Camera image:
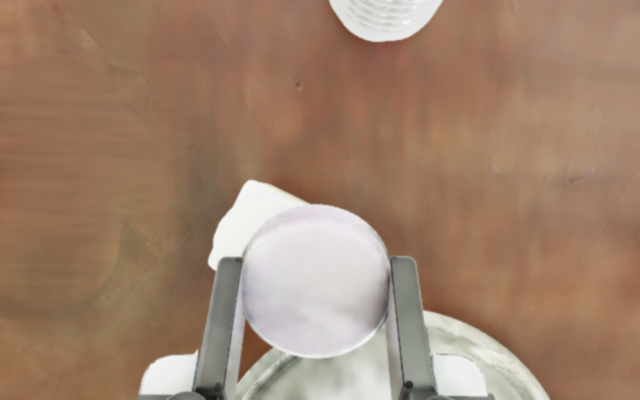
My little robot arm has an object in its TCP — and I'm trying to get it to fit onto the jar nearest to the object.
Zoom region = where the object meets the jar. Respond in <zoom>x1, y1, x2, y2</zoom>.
<zoom>150, 20, 530, 400</zoom>
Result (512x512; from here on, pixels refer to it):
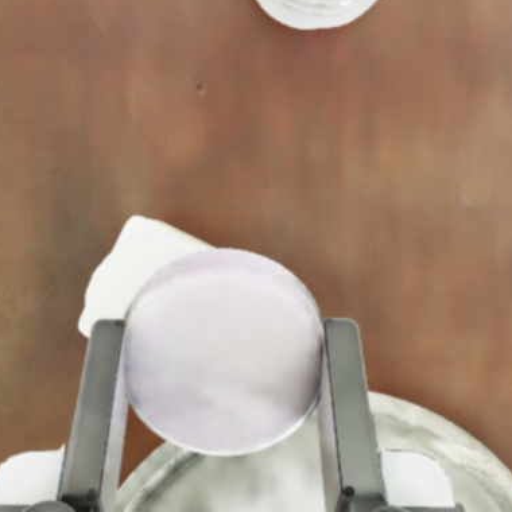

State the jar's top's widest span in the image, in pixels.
139

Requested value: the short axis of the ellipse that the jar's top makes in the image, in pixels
137

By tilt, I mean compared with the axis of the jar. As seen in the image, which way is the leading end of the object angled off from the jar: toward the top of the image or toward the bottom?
top

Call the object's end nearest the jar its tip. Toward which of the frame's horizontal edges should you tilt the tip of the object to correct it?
Toward the bottom edge

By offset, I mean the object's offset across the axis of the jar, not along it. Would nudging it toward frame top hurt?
No

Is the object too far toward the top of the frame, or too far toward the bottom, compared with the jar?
Too far toward the bottom

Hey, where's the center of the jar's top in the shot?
(153, 307)

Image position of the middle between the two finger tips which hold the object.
(223, 337)

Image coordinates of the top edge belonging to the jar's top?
(153, 238)

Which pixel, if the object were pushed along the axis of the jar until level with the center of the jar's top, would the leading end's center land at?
(222, 321)

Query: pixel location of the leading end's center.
(223, 344)

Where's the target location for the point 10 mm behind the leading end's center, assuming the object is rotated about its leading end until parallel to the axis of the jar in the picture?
(223, 352)

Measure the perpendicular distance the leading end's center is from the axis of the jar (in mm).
19.5
